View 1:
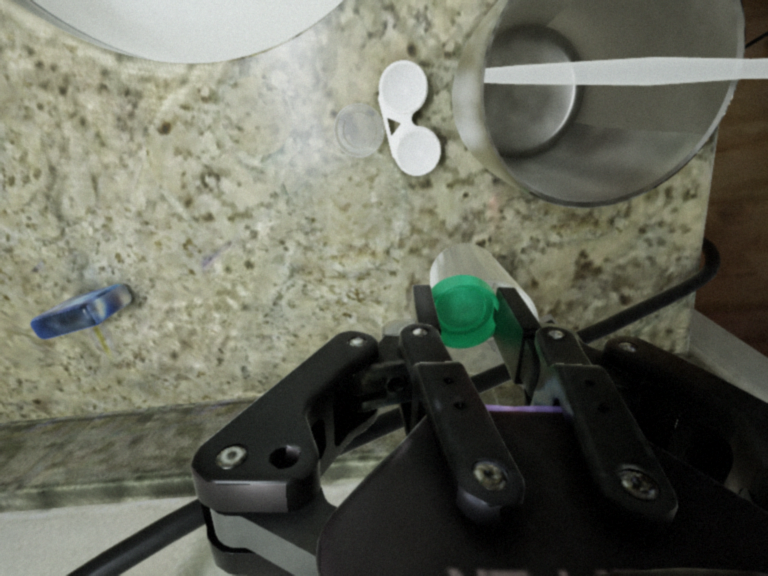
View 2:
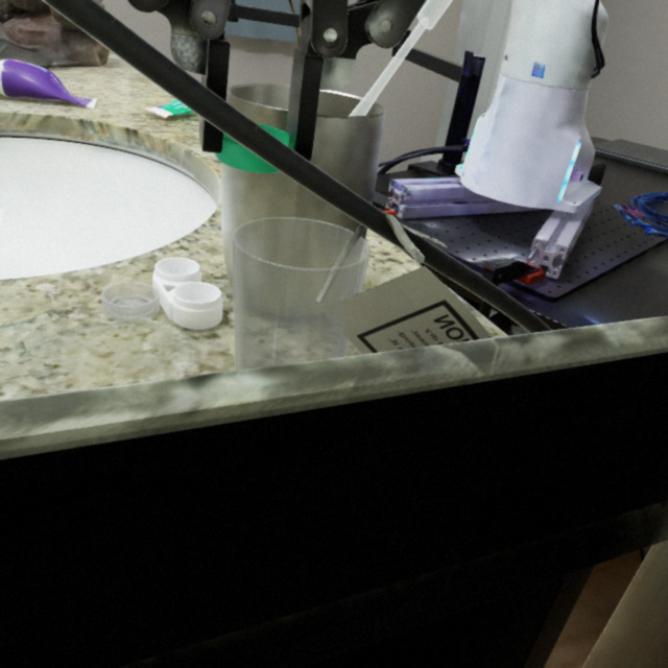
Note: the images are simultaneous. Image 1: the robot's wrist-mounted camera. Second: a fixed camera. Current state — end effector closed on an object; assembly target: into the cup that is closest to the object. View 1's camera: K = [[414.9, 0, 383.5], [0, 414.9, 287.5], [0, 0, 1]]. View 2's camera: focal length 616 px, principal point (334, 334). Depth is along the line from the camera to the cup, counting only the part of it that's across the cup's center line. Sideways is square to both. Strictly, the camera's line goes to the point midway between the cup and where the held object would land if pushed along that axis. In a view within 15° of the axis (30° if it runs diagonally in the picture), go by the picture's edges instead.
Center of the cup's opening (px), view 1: (484, 329)
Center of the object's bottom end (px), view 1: (459, 306)
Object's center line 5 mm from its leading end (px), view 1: (461, 312)
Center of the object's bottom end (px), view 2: (253, 159)
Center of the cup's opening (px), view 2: (302, 241)
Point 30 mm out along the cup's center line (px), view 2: (310, 162)
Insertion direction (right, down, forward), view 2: [-0.12, 0.86, 0.49]
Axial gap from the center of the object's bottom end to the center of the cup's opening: 0.0239 m
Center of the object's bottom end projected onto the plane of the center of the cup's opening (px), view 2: (250, 218)
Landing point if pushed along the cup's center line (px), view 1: (453, 284)
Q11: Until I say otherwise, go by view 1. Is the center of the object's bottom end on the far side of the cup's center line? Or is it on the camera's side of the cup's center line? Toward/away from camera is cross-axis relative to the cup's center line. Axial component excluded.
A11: Camera's side
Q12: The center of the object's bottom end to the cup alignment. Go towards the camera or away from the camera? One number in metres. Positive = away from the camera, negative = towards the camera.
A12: 0.0280
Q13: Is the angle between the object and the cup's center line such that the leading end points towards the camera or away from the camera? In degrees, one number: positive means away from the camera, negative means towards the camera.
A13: -5.6
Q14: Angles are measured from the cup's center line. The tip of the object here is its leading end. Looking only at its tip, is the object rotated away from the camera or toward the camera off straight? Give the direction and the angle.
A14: Toward the camera, 5.6°
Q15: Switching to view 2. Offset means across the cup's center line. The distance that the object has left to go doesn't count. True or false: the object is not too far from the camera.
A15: False
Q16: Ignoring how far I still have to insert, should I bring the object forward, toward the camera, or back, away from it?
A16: I should bring it forward.
